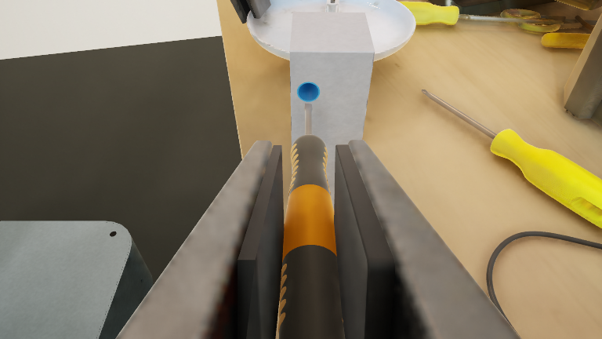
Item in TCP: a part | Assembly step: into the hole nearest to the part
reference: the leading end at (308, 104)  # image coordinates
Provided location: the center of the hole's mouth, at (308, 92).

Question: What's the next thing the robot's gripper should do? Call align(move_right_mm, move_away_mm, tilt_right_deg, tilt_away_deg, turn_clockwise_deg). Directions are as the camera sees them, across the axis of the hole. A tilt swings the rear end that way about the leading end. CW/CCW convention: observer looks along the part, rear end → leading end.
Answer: align(0.0, 2.0, -1, 11, 0)

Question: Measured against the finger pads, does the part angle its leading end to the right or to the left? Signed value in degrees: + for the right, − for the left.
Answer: 0
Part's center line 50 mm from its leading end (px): (309, 162)
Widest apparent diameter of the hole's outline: 20 px
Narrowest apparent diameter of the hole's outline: 18 px
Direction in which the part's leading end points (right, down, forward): [0.01, -0.53, 0.85]
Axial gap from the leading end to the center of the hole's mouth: 13 mm
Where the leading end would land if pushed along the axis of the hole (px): (308, 88)
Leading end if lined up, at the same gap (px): (308, 107)
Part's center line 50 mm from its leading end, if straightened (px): (307, 184)
